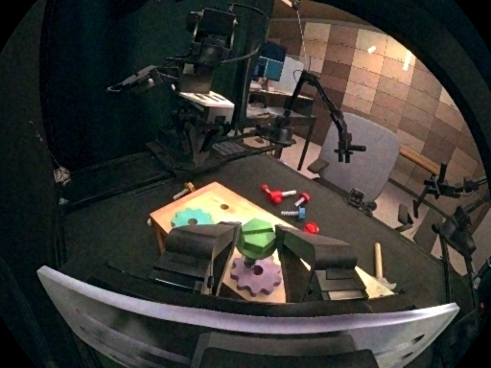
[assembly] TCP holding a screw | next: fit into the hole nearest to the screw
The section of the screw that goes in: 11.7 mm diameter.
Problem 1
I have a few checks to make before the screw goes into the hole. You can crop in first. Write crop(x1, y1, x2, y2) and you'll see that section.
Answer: crop(200, 220, 300, 320)
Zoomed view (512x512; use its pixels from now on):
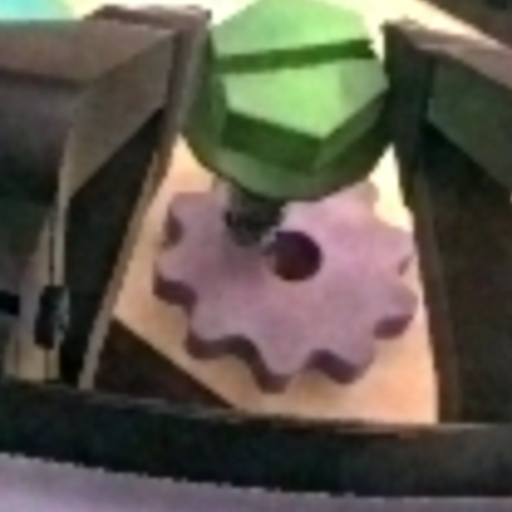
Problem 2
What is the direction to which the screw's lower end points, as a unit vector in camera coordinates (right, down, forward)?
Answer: [-0.10, 0.75, 0.66]
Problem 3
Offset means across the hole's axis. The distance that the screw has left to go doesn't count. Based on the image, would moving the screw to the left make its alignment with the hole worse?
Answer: Yes
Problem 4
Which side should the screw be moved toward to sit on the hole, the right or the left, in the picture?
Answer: right
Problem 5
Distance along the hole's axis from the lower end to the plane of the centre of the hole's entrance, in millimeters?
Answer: 4 mm
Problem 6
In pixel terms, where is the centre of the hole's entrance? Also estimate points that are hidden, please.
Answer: (292,255)
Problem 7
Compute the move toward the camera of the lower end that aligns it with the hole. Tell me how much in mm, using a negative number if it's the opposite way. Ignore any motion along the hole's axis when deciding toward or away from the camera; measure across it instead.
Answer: 1
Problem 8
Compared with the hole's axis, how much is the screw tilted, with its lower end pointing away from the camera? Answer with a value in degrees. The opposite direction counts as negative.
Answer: 10
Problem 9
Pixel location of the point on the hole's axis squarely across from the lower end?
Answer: (296,245)
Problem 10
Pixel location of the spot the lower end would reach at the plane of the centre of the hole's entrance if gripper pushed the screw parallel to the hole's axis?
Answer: (246,233)
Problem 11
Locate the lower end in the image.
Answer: (249,223)
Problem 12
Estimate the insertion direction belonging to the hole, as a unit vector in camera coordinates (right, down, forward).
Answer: [-0.16, 0.84, 0.52]
